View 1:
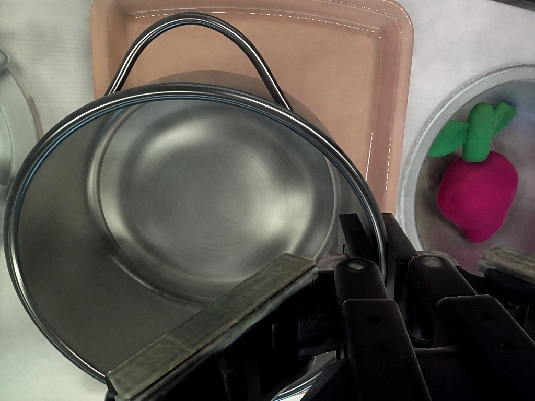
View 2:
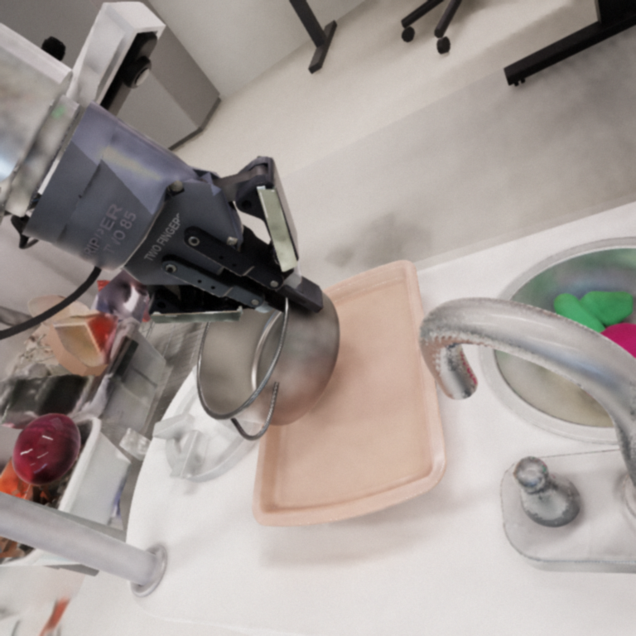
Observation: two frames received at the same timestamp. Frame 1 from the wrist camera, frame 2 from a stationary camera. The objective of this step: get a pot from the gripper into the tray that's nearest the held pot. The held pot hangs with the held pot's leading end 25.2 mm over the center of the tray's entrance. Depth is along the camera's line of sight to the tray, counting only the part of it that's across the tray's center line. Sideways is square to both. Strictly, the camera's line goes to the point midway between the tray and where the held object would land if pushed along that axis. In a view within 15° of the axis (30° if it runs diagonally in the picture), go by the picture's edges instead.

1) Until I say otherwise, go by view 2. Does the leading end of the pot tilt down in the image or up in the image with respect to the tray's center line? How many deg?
20 deg up
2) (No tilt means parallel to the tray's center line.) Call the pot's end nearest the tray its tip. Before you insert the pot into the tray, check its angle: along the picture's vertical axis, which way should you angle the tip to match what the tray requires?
Down
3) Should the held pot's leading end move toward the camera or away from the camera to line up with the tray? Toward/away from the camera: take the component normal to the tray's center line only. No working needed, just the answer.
toward
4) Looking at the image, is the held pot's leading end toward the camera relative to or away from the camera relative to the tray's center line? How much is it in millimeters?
27 mm away
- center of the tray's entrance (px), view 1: (260, 214)
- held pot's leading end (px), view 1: (216, 203)
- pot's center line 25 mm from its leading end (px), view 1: (208, 232)
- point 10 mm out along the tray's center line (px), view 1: (265, 220)
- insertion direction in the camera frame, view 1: [-0.26, -0.26, 0.93]
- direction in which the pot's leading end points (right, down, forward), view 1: [0.03, -0.44, 0.90]
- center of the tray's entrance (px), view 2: (339, 376)
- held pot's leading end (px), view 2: (295, 356)
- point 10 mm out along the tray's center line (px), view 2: (332, 370)
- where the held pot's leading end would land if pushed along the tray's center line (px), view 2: (312, 372)
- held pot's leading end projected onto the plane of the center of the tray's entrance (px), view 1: (208, 189)
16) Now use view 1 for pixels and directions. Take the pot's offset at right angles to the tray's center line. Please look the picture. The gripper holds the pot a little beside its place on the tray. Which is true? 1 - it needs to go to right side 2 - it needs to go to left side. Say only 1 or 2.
1
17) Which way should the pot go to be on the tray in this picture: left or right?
right
